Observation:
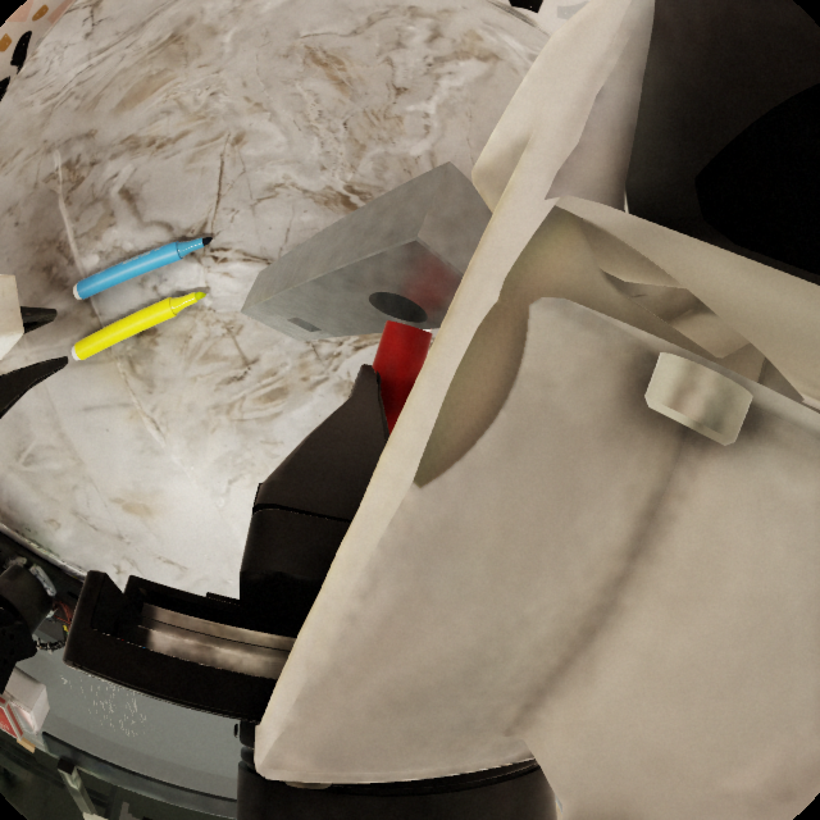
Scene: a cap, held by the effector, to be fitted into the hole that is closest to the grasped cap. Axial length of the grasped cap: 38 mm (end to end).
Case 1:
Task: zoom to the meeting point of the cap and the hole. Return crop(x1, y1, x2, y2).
crop(350, 290, 510, 450)
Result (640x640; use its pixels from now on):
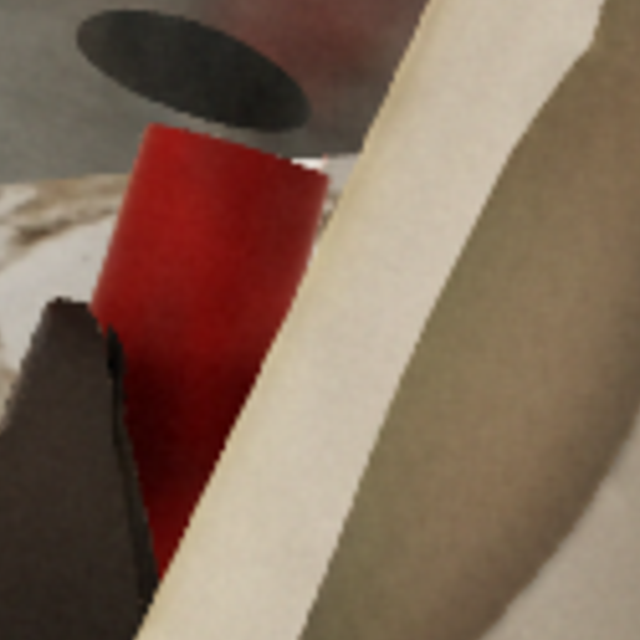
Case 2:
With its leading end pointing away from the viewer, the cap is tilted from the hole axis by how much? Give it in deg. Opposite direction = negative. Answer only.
-15
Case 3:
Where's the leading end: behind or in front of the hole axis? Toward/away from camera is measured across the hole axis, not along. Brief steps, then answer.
Leading end at (239, 150), hole at (192, 73)
Gap along the axis ≈ 6.6 mm
Pushed straight in, it lands at (265, 79)
Its miss has a component of 19.7 px toward the viewer
Scale that way ≈ 4.38 px/mm
Offset = 19.7 / 4.38 = 4.5 mm
=> in front
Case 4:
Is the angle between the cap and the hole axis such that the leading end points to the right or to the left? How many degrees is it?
left, 4°
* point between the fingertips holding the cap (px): (163, 381)
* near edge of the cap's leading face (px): (246, 145)
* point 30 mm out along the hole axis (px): (67, 404)
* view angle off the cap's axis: 87°
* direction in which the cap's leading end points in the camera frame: [0.28, -0.95, -0.14]
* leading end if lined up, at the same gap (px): (165, 141)
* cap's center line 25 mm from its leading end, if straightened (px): (133, 441)
